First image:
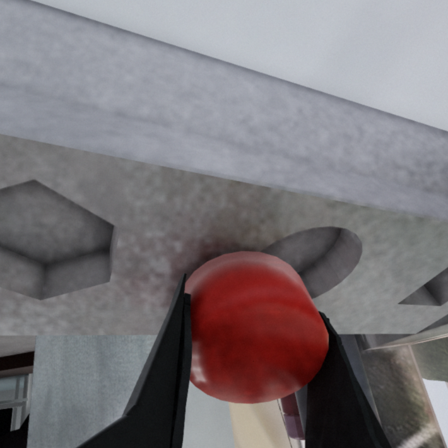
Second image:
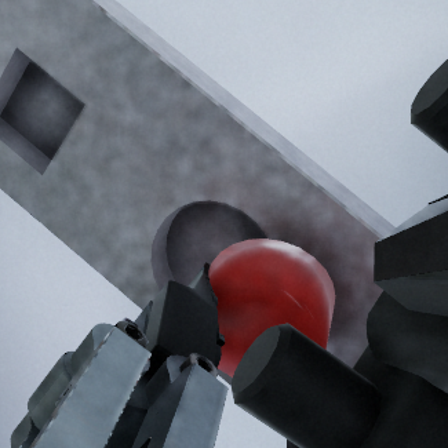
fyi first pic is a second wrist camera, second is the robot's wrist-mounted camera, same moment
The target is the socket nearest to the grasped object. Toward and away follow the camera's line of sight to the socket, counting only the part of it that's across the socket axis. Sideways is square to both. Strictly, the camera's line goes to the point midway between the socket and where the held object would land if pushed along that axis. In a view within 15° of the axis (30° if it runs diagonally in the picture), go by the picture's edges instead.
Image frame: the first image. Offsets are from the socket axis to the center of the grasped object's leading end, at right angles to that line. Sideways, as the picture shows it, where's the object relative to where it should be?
Too far left
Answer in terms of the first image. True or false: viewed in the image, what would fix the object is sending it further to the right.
True
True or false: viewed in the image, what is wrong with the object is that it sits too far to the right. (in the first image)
False
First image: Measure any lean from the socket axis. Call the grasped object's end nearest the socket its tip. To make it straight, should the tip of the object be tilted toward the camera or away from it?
The tip should be tilted 20.6° toward the camera.
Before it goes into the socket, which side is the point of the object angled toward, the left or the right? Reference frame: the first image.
It's angled toward the right.
